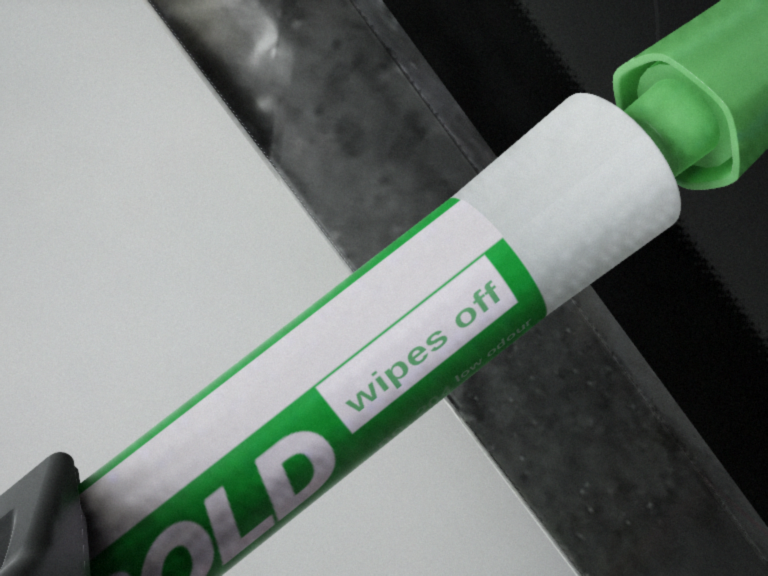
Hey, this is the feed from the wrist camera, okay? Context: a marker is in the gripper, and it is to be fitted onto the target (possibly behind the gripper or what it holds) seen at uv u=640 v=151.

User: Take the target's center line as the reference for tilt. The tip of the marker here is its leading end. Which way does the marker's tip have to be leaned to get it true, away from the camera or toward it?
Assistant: Away
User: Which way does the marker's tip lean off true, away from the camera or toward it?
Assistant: Toward
